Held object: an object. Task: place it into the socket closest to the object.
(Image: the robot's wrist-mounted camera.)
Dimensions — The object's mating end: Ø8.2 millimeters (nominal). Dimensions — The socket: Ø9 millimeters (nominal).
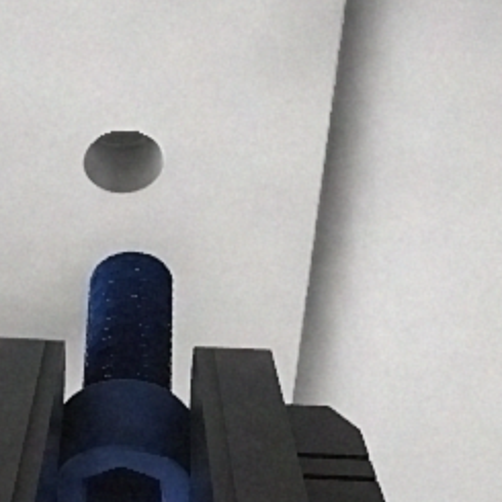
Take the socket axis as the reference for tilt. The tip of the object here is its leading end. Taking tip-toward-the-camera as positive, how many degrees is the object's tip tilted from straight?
-1.9 degrees

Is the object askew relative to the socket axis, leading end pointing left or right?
right

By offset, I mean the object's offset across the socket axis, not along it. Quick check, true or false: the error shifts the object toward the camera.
True

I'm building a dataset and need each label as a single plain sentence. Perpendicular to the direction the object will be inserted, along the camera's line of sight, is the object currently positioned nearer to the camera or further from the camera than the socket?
It is positioned nearer to the camera.
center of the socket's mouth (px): [123, 162]
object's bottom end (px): [131, 279]
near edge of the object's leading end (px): [129, 247]
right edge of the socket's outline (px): [163, 160]
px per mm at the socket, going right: 8.7
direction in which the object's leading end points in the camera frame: [0.04, -0.55, 0.83]
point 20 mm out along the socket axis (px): [130, 282]
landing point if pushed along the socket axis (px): [122, 115]
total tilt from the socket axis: 4.1°
